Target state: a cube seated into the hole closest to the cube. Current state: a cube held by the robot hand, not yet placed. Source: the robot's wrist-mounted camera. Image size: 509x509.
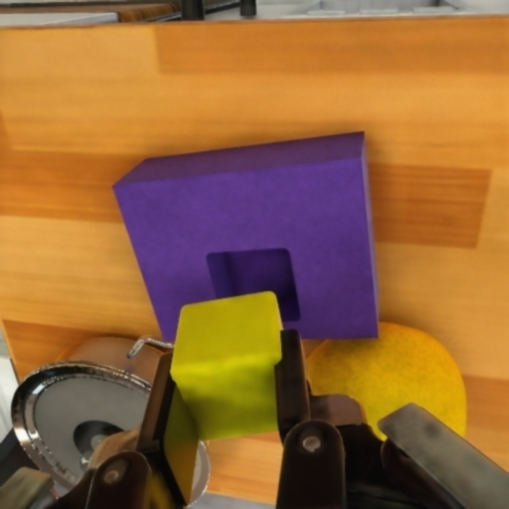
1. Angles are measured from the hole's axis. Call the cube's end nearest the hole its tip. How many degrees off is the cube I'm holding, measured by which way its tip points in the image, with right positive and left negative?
-13°
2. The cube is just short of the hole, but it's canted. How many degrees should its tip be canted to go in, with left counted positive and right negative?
-13°
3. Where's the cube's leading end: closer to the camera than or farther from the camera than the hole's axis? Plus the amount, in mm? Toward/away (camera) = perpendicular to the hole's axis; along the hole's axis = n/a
farther, 0.4 mm
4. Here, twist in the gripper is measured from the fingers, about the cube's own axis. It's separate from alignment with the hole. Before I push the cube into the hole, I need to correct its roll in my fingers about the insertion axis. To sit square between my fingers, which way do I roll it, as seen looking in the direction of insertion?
Counterclockwise
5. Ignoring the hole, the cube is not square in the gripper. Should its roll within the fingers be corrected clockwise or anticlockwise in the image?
Anticlockwise
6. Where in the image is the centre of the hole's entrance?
(253, 287)
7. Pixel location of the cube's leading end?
(236, 331)
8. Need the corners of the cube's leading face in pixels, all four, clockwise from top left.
(180, 303), (274, 287), (289, 358), (203, 371)
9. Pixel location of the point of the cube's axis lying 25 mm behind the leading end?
(235, 391)
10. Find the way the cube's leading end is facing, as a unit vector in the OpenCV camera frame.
[-0.02, -0.52, 0.85]
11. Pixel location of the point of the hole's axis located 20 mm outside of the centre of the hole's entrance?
(240, 321)
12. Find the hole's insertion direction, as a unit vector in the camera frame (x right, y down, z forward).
[0.22, -0.48, 0.85]
